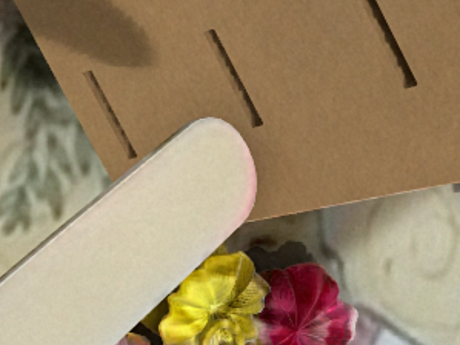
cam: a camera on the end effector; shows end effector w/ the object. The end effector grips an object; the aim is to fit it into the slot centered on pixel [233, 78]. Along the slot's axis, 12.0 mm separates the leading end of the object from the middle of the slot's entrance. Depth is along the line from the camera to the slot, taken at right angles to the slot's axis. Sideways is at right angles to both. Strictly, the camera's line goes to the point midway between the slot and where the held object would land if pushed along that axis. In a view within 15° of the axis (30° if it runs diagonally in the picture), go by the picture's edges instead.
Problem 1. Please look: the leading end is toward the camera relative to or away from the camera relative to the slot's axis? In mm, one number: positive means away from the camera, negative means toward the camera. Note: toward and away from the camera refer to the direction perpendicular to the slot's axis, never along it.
-5.3

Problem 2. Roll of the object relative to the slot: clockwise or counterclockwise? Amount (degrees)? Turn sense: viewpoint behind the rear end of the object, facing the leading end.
Clockwise, 1 degree

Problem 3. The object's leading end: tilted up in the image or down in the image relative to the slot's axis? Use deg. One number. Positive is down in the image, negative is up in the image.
0
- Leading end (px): [244, 147]
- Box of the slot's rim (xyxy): [203, 28, 264, 127]
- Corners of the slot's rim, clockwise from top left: [203, 32], [213, 28], [264, 124], [252, 127]
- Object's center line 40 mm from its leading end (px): [45, 323]
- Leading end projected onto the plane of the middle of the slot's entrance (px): [292, 104]
